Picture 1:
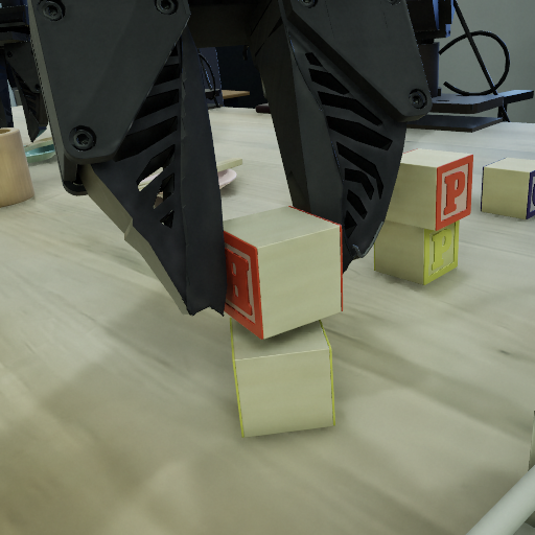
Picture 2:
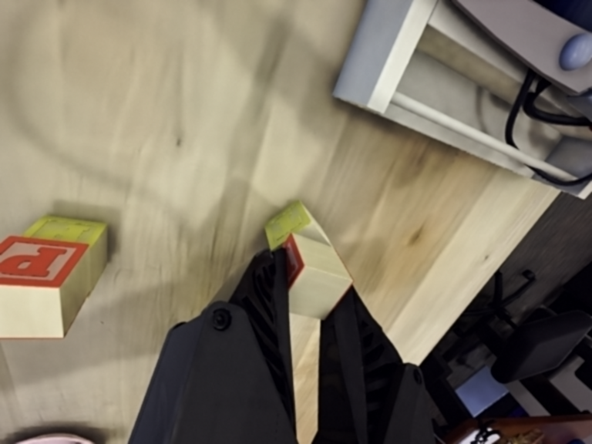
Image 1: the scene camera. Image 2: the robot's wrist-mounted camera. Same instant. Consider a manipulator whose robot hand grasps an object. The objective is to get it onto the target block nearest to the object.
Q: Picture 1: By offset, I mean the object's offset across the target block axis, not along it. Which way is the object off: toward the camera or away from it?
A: Away from the camera, 3.8 mm.
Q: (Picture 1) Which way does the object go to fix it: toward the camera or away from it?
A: Toward the camera, 3.8 mm.
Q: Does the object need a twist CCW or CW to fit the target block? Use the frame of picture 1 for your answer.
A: It needs a 26° twist CW.
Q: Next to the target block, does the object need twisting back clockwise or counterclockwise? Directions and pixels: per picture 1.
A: clockwise
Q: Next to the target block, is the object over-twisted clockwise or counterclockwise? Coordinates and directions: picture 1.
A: counterclockwise
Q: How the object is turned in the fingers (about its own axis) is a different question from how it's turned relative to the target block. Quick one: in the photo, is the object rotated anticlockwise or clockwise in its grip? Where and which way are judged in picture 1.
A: It's rotated anticlockwise in its grip.
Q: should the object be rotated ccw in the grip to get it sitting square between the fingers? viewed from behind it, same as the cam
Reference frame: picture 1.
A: no
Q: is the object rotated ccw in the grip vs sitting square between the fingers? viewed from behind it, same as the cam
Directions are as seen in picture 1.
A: yes
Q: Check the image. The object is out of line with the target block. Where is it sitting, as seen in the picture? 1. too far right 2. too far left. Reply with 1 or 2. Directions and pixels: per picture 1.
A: 1
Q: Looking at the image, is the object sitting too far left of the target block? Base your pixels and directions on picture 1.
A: No
